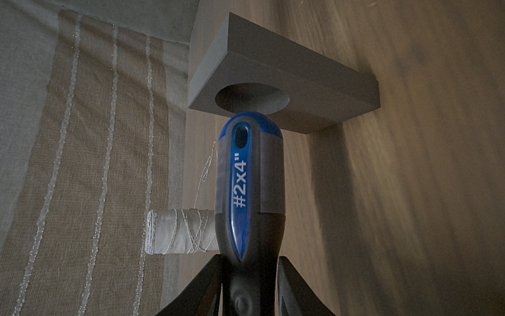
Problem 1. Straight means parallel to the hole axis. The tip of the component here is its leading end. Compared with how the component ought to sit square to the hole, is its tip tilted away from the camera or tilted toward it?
Away from the camera
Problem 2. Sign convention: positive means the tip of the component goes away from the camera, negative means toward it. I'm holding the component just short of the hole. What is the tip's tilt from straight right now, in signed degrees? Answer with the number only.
7
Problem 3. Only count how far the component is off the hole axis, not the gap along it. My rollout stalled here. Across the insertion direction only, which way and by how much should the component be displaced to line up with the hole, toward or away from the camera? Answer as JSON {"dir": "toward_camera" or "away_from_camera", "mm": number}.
{"dir": "toward_camera", "mm": 7}
